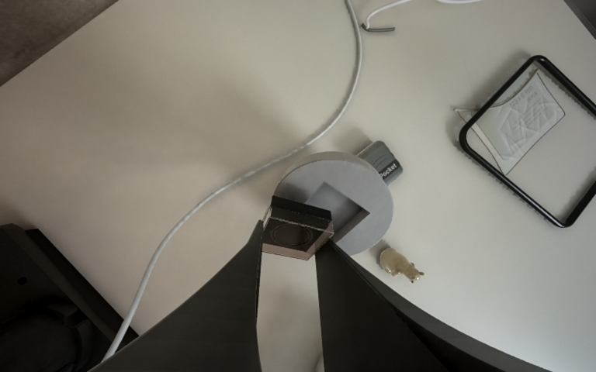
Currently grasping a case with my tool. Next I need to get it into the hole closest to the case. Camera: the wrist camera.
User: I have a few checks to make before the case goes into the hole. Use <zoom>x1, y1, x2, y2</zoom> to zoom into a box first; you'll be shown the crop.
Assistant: <zoom>190, 80, 420, 310</zoom>
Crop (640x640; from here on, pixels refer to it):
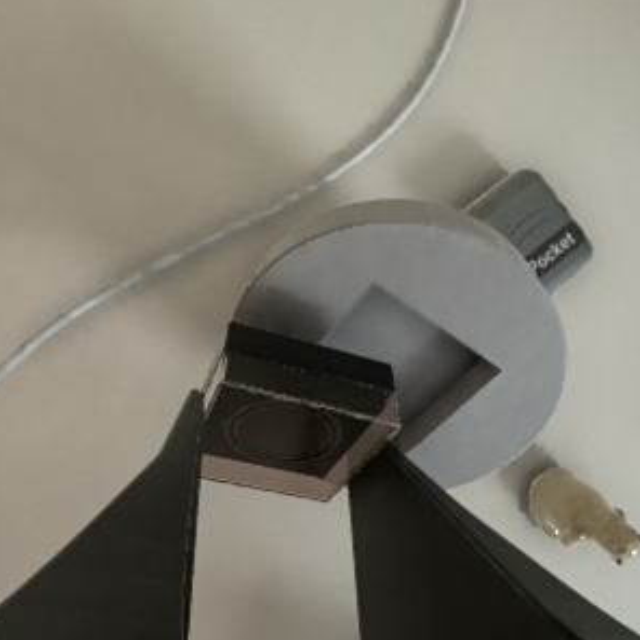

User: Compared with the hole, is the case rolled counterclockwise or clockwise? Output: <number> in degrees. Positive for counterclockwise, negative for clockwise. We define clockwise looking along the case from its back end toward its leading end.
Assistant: 12

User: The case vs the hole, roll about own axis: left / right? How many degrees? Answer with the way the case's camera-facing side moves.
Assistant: Left, 12°

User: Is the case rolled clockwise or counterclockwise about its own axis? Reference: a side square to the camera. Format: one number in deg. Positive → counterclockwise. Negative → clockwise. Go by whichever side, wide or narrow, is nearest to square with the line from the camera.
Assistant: -18

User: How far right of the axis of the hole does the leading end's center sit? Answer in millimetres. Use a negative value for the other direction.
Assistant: -27

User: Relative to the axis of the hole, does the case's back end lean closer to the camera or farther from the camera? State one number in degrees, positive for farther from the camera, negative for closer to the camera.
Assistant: 15

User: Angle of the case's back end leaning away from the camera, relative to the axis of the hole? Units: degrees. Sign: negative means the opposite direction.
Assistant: 15

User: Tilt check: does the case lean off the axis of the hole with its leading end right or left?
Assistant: Left

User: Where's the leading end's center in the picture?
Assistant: (285, 390)

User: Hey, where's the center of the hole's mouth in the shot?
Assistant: (387, 379)

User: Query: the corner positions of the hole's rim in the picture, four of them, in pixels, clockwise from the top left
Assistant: (373, 280), (504, 371), (399, 460), (281, 386)

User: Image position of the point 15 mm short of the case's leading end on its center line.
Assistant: (282, 441)

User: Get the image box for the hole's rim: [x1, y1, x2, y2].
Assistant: [281, 280, 504, 460]

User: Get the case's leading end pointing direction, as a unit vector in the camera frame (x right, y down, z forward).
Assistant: [0.02, -0.68, 0.74]

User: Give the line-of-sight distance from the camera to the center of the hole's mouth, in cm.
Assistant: 13.9 cm

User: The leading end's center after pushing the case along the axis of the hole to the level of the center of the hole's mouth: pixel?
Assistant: (291, 365)

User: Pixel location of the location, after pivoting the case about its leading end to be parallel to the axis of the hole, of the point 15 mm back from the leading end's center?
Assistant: (274, 429)
